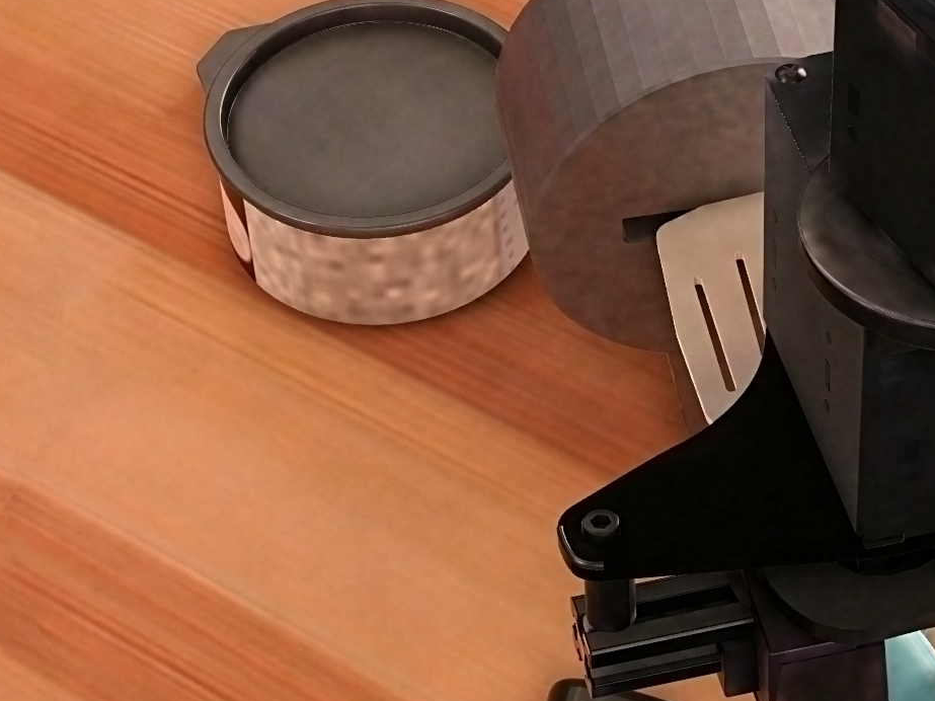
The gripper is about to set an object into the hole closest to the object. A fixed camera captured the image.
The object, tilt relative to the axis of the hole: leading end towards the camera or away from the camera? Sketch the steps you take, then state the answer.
If it were straight, the object would be seen about 47° from end-on
It's seen about 49° from end-on
Its rear end leans 49 - 47 = 2° away from the camera, so its leading end points towards the camera
So: Towards
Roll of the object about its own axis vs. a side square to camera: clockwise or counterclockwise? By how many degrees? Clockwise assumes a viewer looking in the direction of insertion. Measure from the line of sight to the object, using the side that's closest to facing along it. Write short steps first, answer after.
Across its leading end, its midline runs from (680, 213) to (817, 183)
Square to the camera, that would run from (681, 219) to (816, 177)
So it's rolled about 8° clockwise
So: Clockwise, 8 degrees
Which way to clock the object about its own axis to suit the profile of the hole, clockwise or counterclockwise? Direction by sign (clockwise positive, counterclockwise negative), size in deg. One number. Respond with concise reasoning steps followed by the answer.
Across its leading end, its midline runs from (680, 213) to (817, 183)
Matched to the hole, that would run from (680, 208) to (817, 188)
So it's rolled about 6° counterclockwise
So: 6
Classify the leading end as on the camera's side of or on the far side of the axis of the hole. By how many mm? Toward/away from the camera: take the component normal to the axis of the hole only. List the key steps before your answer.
Leading end at (748, 198), hole at (735, 216)
Gap along the axis ≈ 0.5 mm
Pushed straight in, it lands at (748, 196)
Its miss has a component of 14.8 px towards the camera
Scale that way ≈ 3.99 px/mm
Offset = 14.8 / 3.99 = 3.7 mm
So: Camera's side, 3.7 mm
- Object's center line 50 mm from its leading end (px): (818, 425)
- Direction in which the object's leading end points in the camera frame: [-0.15, -0.75, 0.65]
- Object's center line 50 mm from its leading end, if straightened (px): (818, 419)
